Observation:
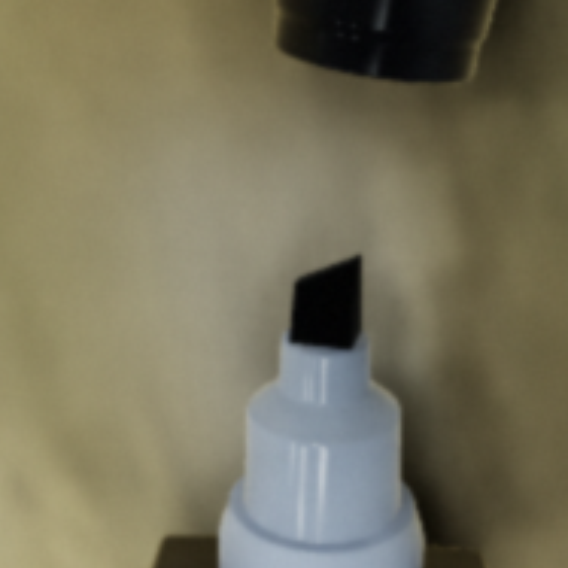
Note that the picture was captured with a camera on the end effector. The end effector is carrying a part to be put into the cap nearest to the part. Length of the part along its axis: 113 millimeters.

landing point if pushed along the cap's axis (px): (371, 67)
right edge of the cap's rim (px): (458, 75)
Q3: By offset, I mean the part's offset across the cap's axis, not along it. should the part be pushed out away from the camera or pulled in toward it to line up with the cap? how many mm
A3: pushed out away from the camera, 3.1 mm
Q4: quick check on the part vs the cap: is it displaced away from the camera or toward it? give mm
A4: toward the camera, 3.1 mm
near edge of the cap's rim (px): (369, 75)
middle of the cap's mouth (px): (371, 60)
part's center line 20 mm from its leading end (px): (333, 492)
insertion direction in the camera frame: [0.15, -0.96, -0.25]
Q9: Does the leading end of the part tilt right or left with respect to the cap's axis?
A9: left
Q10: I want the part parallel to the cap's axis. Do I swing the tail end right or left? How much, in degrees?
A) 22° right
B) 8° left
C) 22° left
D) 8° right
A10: B
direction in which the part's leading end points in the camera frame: [0.02, -0.97, -0.25]
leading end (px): (339, 255)
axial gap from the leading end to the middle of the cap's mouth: 14.5 mm
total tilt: 8°
